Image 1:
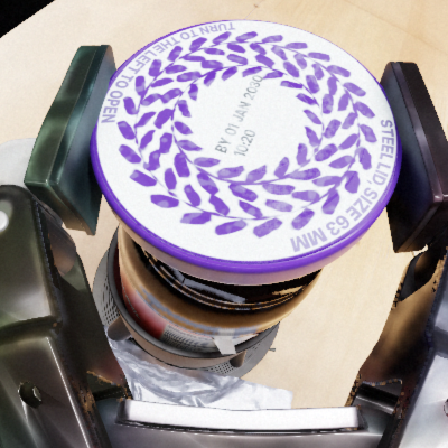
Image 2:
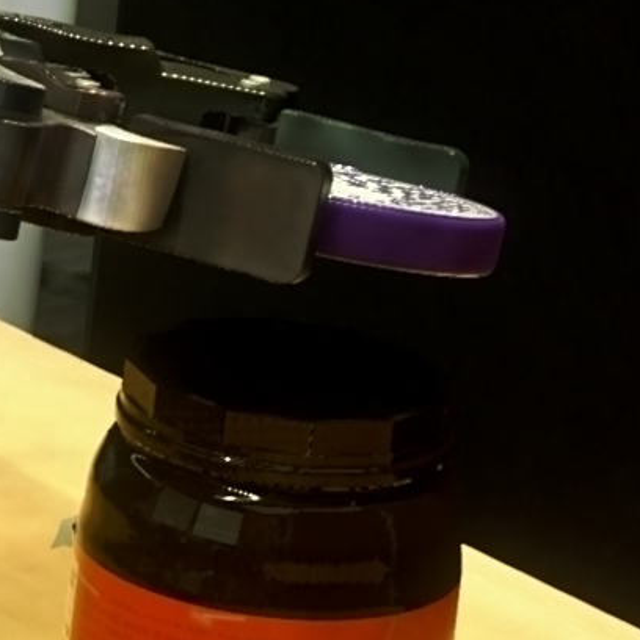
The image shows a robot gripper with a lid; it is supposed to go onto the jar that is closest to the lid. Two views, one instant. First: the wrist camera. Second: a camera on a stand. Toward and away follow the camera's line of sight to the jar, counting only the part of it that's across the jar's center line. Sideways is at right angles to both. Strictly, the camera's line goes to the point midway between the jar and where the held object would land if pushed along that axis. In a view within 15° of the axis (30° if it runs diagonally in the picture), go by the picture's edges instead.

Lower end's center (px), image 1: (245, 142)
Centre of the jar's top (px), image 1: (245, 191)
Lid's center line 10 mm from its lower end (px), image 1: (248, 113)
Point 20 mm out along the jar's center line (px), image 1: (266, 153)
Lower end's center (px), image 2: (315, 233)
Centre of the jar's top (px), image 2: (290, 368)
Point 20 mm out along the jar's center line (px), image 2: (303, 262)
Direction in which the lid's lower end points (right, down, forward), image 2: [-0.21, 0.97, 0.14]
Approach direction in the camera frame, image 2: [-0.12, 0.94, 0.31]
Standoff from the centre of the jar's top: 24.0 mm
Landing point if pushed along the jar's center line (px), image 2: (300, 359)
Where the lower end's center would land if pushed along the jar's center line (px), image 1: (224, 191)
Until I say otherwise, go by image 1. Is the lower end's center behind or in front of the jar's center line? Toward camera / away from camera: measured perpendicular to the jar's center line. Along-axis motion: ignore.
In front
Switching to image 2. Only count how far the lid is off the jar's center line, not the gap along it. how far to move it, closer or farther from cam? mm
closer, 5.7 mm
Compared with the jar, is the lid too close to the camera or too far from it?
Too far
